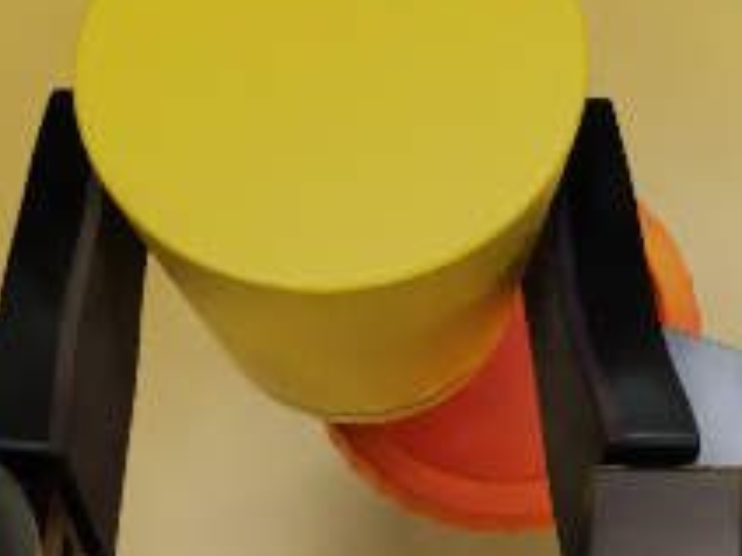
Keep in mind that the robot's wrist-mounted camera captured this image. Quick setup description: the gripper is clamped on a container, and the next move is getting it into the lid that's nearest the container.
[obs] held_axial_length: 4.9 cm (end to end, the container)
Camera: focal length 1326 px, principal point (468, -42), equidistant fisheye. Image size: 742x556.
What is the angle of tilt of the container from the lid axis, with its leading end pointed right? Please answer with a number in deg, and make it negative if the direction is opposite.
-0.9
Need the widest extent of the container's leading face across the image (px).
308 px
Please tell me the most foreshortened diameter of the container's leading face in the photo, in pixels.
282 px
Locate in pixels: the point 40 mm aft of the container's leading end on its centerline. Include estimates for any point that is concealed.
(334, 101)
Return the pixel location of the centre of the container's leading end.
(359, 277)
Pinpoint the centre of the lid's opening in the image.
(504, 323)
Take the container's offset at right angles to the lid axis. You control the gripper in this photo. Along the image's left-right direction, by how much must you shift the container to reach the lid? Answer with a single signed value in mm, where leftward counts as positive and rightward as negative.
-16.5 mm
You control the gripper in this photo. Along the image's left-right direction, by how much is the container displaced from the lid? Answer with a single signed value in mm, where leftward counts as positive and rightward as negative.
+16.5 mm
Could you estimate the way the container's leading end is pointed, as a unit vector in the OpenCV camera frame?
[-0.02, 0.59, 0.81]
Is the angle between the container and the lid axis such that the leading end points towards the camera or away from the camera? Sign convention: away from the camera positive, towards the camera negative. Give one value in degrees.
-1.4
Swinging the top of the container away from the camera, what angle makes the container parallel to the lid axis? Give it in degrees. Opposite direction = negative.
-1.4
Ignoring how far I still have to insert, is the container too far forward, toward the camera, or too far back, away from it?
It's too far back.
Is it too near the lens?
No
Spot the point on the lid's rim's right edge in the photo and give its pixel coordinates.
(664, 311)
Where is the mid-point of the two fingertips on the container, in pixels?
(335, 157)
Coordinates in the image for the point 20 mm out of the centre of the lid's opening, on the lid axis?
(509, 264)
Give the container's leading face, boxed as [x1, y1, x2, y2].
[207, 142, 514, 425]
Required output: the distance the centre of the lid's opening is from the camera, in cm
16.2 cm
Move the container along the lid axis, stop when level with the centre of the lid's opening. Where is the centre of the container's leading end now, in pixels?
(367, 317)
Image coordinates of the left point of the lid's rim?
(341, 331)
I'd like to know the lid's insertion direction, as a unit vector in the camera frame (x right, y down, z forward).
[0.00, 0.57, 0.82]
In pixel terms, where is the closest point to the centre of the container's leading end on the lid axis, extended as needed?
(507, 284)
